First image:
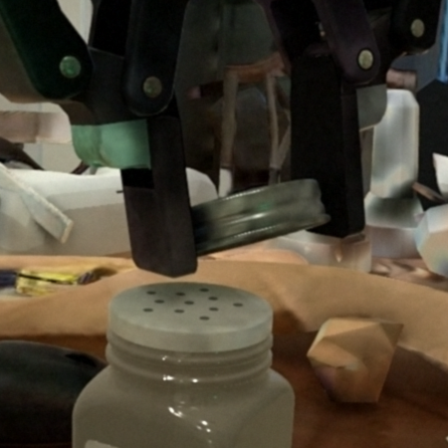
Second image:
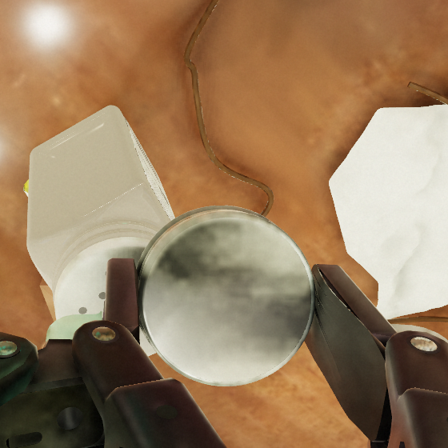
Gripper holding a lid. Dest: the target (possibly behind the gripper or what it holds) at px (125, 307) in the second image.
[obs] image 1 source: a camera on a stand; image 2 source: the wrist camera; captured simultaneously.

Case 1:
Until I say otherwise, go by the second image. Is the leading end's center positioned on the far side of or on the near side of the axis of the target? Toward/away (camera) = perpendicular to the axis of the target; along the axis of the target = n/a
Near side
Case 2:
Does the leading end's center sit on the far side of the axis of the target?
No
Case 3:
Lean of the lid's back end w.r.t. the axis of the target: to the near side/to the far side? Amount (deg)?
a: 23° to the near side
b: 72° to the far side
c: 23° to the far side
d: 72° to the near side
a
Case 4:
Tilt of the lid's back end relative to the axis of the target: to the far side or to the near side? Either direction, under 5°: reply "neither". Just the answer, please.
Near side
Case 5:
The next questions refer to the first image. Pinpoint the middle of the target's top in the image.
(191, 303)
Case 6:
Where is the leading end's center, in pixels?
(246, 242)
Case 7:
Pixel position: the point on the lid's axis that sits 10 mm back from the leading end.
(237, 205)
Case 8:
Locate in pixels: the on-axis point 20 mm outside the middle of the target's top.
(194, 220)
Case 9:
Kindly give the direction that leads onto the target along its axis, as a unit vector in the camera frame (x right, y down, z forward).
[-0.04, 0.97, 0.24]
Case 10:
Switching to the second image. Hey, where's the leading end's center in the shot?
(219, 291)
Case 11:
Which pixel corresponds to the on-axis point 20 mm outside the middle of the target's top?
(135, 353)
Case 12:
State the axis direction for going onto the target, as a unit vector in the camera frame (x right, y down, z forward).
[-0.09, -0.45, 0.89]
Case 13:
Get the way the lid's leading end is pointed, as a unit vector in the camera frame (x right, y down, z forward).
[0.02, -0.08, 1.00]
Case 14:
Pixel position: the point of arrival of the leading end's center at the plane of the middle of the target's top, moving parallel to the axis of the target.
(209, 271)
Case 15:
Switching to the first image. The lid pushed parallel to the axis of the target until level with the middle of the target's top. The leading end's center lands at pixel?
(244, 280)
